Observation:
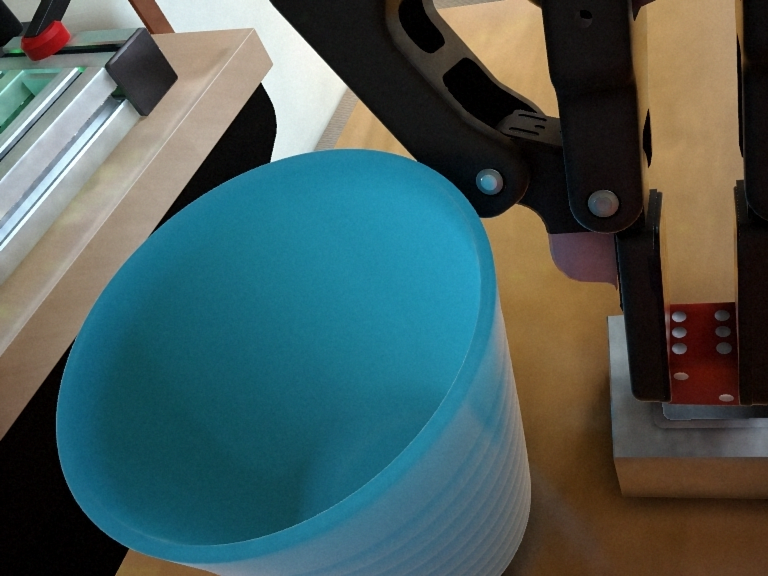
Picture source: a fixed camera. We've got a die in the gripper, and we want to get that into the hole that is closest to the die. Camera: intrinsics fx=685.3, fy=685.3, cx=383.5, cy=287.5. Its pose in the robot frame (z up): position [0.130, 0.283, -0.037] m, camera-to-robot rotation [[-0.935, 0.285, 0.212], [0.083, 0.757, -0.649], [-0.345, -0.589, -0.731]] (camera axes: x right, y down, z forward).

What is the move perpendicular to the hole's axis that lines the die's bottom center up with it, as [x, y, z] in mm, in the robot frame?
[-2.4, -1.8, 0.0]

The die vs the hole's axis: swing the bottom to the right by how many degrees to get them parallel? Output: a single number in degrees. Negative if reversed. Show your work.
Bottom at [704, 375]
10 mm back along its center line: [702, 347]
If it were straight, that would be at [704, 350]
The difference has a component of 2.0 px to the left
At about 5.59 px/mm, that's 2.0 / 5.59 = 0.4 mm
Its upper end leans asin(0.4 / 10) = 2° that way, so its bottom points to the right
So: -2

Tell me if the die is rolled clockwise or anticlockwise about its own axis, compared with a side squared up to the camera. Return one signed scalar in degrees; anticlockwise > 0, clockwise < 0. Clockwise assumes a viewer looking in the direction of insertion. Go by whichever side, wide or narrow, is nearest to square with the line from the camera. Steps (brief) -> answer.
Across its bottom, its midline runs from [664, 374] to [745, 375]
Square to the camera, that would run from [664, 375] to [745, 374]
So it's rolled about 2° clockwise
So: -2

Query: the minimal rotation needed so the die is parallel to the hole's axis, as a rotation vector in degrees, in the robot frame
[-4, -1, 0]

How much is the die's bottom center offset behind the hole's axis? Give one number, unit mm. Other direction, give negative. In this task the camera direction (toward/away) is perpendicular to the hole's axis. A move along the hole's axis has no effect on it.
-2.6

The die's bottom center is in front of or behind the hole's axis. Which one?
in front

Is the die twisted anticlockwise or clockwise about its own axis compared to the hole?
clockwise

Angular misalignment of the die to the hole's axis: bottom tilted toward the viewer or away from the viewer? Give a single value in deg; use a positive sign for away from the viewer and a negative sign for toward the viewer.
-3

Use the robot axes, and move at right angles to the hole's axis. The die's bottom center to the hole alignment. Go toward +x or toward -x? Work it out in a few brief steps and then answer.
Move to the right ≈ 1.6 mm, along [-0.93, 0.36, 0.00]
Move away from the viewer ≈ 2.6 mm, along [-0.36, -0.93, 0.00]
x: 1.6 × -0.93 + 2.6 × -0.36 = -2.4 mm
So: -x

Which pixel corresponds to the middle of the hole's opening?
[712, 373]

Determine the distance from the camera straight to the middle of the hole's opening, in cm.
16.3 cm

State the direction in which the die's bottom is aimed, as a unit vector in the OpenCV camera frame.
[0.36, 0.63, 0.69]

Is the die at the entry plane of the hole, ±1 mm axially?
no

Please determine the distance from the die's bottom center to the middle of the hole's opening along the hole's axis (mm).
3.5 mm

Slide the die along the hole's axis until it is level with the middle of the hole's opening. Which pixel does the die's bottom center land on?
[704, 383]

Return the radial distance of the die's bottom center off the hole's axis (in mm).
3.0 mm
